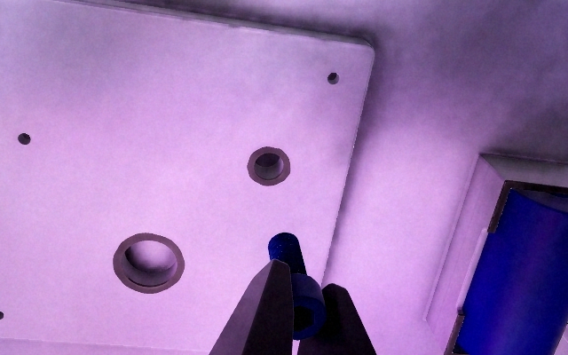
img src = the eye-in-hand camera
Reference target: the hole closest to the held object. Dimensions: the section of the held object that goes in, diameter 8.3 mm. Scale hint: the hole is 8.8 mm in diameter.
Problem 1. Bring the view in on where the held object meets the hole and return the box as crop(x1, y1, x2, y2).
crop(170, 100, 400, 330)
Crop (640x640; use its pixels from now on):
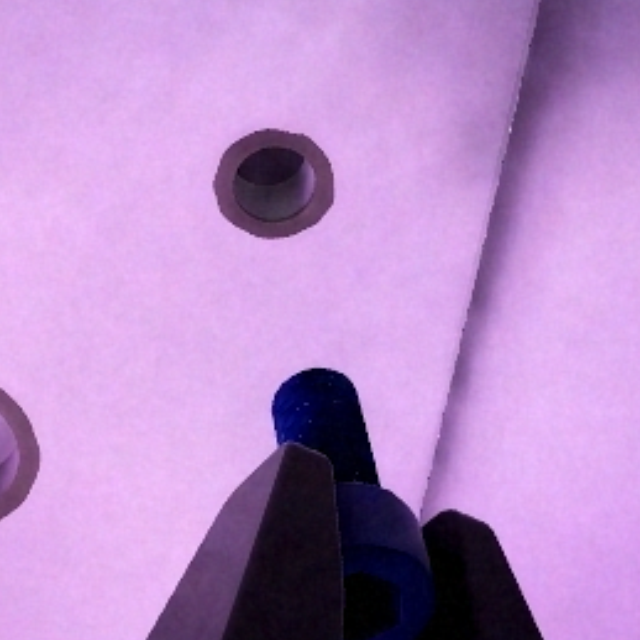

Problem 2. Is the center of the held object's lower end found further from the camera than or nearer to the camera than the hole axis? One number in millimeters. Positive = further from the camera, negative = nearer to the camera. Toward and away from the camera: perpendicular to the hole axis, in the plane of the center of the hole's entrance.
9

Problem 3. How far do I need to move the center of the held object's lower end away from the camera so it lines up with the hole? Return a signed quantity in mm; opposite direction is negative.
-9

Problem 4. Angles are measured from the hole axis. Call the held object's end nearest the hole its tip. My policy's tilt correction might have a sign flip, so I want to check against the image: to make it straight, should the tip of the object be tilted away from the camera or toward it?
The tip should be tilted away from the camera.

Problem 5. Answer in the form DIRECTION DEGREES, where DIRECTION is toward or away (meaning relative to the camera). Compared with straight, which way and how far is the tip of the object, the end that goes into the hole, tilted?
toward 3
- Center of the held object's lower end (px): (314, 400)
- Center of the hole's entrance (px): (274, 185)
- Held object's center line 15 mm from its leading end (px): (332, 500)
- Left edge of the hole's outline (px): (233, 193)
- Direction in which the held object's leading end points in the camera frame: [-0.11, -0.47, 0.88]

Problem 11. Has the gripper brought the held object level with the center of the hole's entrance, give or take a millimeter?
No
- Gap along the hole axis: 29 mm
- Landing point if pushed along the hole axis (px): (287, 262)
